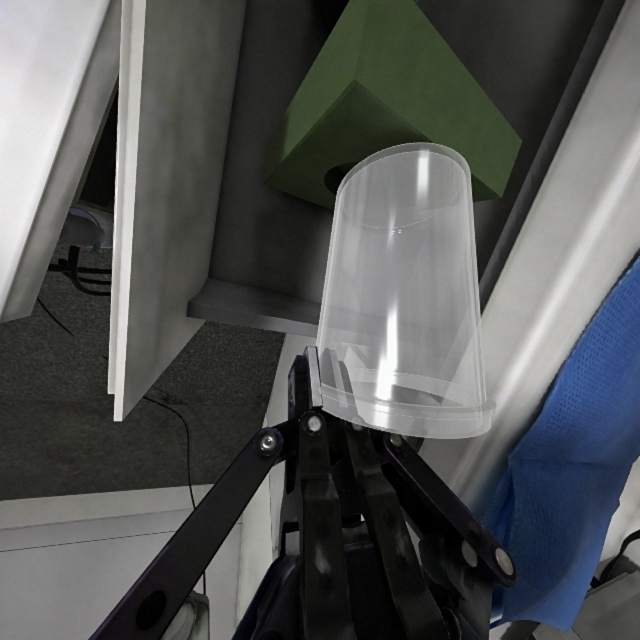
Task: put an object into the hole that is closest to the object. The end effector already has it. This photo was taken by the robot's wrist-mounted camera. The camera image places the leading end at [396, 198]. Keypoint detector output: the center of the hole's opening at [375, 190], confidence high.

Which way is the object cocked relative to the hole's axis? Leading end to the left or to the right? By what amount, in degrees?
left, 9.6°
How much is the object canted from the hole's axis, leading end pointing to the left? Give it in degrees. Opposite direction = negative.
9.6
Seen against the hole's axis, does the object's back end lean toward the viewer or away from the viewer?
toward
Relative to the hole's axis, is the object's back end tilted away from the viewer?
no
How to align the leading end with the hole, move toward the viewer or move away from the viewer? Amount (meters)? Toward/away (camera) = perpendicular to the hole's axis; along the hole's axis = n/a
away, 0.032 m
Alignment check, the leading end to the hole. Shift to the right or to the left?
left
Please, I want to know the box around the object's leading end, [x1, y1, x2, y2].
[336, 140, 470, 230]
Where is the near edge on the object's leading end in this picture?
[410, 141]
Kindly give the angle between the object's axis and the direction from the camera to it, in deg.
54.6°
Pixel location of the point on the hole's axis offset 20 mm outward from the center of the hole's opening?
[369, 216]
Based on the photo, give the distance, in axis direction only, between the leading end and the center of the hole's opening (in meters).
0.015 m
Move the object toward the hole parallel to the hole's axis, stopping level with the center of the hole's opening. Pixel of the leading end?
[402, 172]
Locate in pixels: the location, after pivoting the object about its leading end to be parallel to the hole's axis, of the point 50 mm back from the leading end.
[377, 274]
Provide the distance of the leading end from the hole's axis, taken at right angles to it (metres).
0.036 m
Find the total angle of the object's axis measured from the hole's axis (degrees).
20.1°
